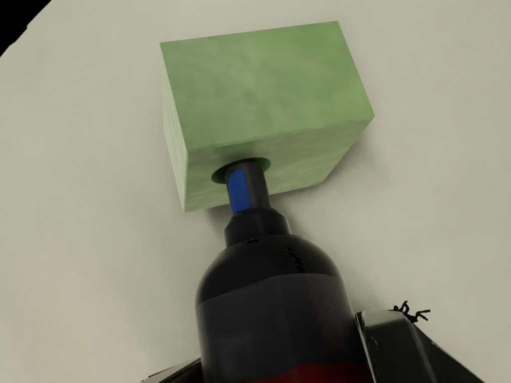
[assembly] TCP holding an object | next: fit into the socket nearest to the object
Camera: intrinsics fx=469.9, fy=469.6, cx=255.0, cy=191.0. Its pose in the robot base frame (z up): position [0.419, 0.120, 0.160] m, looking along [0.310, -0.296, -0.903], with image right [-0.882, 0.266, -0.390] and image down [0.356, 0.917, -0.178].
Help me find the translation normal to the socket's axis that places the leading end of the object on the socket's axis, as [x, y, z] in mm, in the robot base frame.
[2.7, 0.0, -6.0]
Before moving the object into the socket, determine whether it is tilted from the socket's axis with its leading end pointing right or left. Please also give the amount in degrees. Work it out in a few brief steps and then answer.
Leading end at (243, 172)
50 mm back along its center line: (285, 365)
If it were straight, that would be at (298, 364)
The difference has a component of 12.8 px left
At about 4.43 px/mm, that's 12.8 / 4.43 = 2.9 mm
Its back end leans asin(2.9 / 50) = 3° that way, so its leading end points right
=> right, 3°
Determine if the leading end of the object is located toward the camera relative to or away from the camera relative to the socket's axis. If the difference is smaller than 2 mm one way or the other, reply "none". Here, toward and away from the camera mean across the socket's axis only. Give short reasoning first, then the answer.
Leading end at (243, 172), socket at (241, 171)
Gap along the axis ≈ 2.9 mm
Pushed straight in, it lands at (240, 162)
Its miss has a component of 8.4 px toward the camera
Scale that way ≈ 1.27 px/mm
Offset = 8.4 / 1.27 = 6.6 mm
=> toward
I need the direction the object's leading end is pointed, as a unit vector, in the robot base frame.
[0.02, -0.98, -0.22]
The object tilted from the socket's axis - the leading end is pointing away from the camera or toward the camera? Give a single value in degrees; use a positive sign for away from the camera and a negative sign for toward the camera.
12
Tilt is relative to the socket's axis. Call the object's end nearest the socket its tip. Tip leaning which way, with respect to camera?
Away from the camera.
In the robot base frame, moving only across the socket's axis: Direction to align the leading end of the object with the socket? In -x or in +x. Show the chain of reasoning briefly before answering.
Move right ≈ -0.6 mm, along [-0.94, 0.00, -0.34]
Move away from the camera ≈ 6.6 mm, along [0.34, 0.00, -0.94]
x: -0.6 × -0.94 + 6.6 × 0.34 = 2.8 mm
=> +x
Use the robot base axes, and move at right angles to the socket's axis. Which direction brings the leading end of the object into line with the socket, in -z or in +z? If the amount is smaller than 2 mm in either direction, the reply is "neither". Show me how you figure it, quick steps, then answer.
Move right ≈ -0.6 mm, along [-0.94, 0.00, -0.34]
Move away from the camera ≈ 6.6 mm, along [0.34, 0.00, -0.94]
z: -0.6 × -0.34 + 6.6 × -0.94 = -6.0 mm
=> -z
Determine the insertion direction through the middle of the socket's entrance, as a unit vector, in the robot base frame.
[0.00, -1.00, 0.00]
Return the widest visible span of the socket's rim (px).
62 px
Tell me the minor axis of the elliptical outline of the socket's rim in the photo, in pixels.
21 px
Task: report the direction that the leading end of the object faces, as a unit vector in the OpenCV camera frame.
[-0.19, -0.85, 0.49]
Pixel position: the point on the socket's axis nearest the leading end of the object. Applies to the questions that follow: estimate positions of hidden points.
(244, 180)
